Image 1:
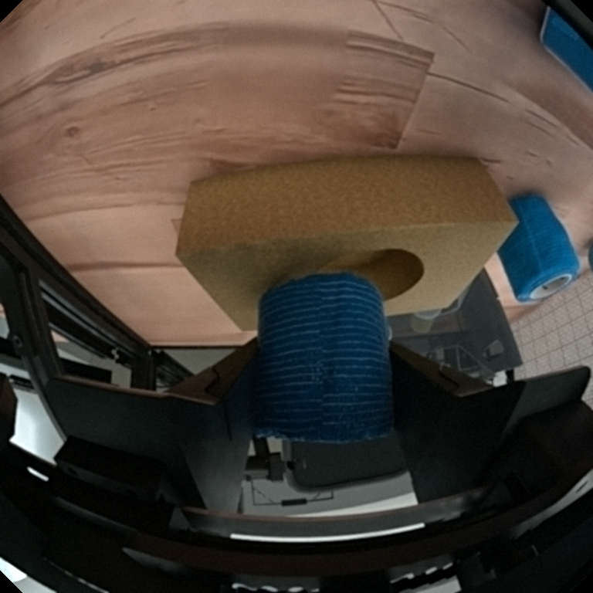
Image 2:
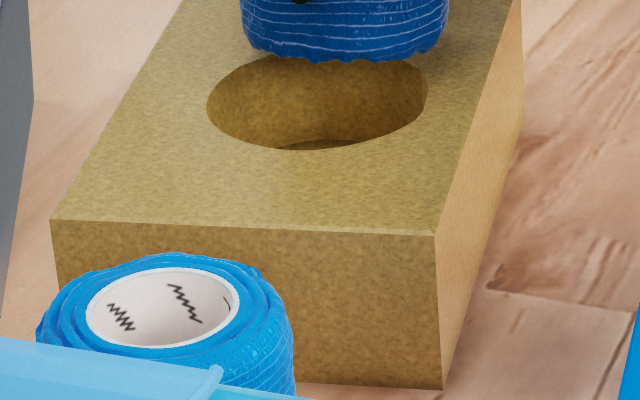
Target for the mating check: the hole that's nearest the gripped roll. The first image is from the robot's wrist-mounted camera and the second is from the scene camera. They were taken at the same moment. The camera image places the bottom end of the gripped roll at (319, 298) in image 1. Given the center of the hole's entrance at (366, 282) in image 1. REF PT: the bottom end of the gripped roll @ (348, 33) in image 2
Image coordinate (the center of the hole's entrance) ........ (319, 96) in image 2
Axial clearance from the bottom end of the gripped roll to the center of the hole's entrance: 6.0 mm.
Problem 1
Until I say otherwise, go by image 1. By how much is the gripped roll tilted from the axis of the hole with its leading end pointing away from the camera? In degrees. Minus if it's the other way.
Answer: 1
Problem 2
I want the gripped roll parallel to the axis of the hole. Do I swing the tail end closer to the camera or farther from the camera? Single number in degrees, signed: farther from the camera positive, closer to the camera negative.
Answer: 1
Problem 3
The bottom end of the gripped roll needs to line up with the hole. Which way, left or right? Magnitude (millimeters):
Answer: right, 20.4 mm
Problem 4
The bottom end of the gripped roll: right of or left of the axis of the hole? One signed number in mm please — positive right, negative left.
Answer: -20.4
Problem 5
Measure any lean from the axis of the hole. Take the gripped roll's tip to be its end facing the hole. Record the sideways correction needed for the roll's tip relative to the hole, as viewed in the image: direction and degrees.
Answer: Left, 4°
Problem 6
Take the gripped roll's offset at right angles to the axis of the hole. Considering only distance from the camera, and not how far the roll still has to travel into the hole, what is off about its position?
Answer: It is too close to the camera
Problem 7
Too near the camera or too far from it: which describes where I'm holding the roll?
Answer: Too near the camera.
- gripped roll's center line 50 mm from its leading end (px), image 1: (322, 426)
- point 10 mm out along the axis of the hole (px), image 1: (371, 304)
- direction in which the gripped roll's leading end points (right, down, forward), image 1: [0.00, -0.90, 0.44]
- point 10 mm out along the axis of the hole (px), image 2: (315, 56)
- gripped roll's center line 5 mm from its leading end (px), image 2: (347, 13)
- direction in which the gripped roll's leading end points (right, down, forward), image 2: [0.04, 0.91, 0.42]
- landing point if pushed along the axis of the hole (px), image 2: (349, 56)
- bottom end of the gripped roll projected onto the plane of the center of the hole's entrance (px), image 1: (318, 285)
